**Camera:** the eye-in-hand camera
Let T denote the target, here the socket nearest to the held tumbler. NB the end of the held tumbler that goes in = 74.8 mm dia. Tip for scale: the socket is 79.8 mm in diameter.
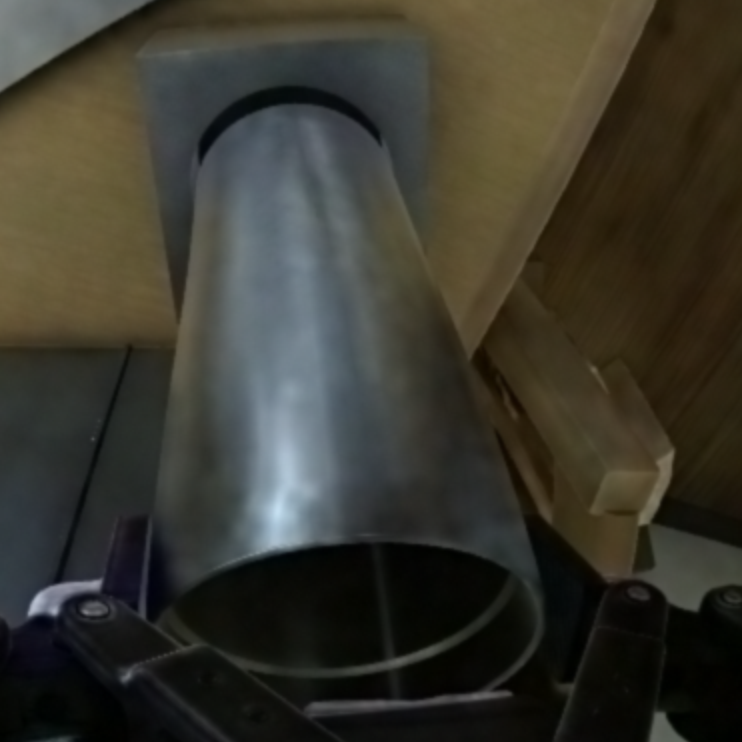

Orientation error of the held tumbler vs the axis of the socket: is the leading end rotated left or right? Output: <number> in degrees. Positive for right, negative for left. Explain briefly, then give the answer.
Leading end at (294, 193)
50 mm back along its center line: (304, 263)
If it were straight, that would be at (298, 250)
The difference has a component of 5.3 px right
At about 3.09 px/mm, that's 5.3 / 3.09 = 1.7 mm
Its tail end leans asin(1.7 / 50) = 2° that way, so its leading end points left
So: -2
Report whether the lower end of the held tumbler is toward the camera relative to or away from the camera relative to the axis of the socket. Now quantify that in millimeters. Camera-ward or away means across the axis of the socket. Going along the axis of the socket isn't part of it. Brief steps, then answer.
Leading end at (294, 193), socket at (292, 184)
Gap along the axis ≈ 10.3 mm
Pushed straight in, it lands at (294, 183)
Its miss has a component of 0.5 px toward the camera
Scale that way ≈ 2.36 px/mm
Offset = 0.5 / 2.36 = 0.2 mm
So: toward, 0.2 mm
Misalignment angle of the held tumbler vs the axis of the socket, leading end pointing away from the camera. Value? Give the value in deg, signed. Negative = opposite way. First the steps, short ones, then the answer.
If it were straight, the held tumbler would be seen about 22° from end-on
It's seen about 27° from end-on
Its tail end leans 27 - 22 = 5° away from the camera, so its leading end points toward the camera
So: -5
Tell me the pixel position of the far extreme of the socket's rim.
(297, 273)
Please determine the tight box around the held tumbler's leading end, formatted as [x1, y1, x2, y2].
[197, 102, 391, 273]
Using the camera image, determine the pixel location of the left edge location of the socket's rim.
(191, 190)
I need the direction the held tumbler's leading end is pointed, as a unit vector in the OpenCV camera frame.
[0.04, -0.69, 0.72]
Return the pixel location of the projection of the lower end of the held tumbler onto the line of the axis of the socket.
(292, 193)
